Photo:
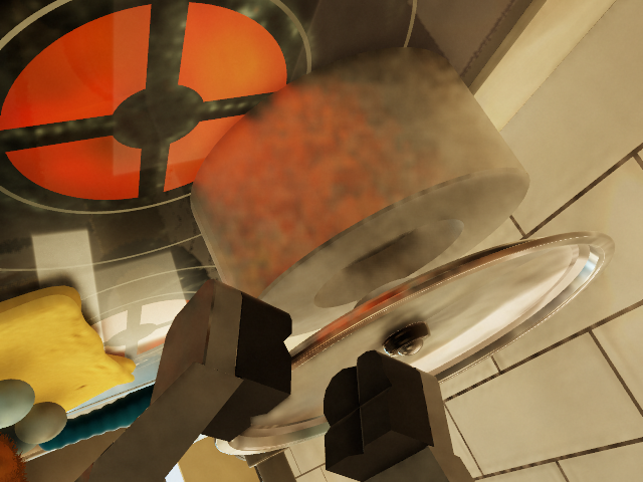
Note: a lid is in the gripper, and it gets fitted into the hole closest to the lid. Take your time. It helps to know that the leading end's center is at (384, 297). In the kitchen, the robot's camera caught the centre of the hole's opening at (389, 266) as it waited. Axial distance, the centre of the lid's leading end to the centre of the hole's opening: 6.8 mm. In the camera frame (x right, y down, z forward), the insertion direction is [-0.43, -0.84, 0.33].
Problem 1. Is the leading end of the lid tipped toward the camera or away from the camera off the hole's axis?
Away

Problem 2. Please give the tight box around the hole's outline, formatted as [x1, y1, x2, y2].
[313, 219, 463, 307]

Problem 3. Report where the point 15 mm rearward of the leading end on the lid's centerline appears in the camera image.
(414, 353)

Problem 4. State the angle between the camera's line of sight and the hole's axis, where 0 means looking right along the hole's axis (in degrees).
76°

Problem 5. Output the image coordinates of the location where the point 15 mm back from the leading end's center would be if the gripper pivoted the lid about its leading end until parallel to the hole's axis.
(415, 354)

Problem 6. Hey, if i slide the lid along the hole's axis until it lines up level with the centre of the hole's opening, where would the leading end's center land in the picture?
(371, 273)
